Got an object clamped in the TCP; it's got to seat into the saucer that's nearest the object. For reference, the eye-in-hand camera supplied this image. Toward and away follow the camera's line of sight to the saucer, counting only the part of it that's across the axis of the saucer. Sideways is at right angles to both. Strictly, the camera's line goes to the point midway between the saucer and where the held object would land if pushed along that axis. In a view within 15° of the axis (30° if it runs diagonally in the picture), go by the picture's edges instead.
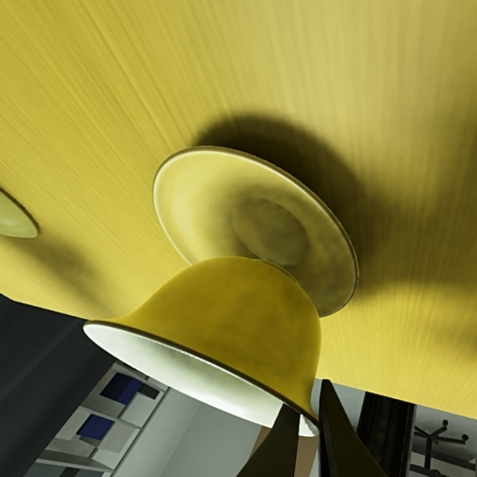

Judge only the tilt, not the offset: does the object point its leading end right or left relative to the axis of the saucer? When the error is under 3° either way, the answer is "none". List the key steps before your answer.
Leading end at (271, 283)
50 mm back along its center line: (218, 377)
If it were straight, that would be at (218, 376)
The difference has a component of 0.6 px right
At about 2.58 px/mm, that's 0.6 / 2.58 = 0.2 mm
Its back end leans asin(0.2 / 50) = 0° that way
Answer: none

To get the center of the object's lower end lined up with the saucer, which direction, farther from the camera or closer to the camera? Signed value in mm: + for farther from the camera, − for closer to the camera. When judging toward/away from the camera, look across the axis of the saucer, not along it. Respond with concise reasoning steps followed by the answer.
Leading end at (271, 283), saucer at (255, 258)
Gap along the axis ≈ 0.8 mm
Pushed straight in, it lands at (271, 282)
Its miss has a component of 11.3 px farther from the camera
Scale that way ≈ 1.15 px/mm
Offset = 11.3 / 1.15 = 9.8 mm
Answer: -9.8

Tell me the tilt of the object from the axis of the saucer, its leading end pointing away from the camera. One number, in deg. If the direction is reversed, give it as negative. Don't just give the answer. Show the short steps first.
If it were straight, the object would be seen about 58° from end-on
It's seen about 59° from end-on
Its back end leans 59 - 58 = 1° farther from the camera, so its leading end points closer to the camera
Answer: -1
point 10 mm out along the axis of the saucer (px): (244, 274)
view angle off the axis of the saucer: 55°
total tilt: 1°
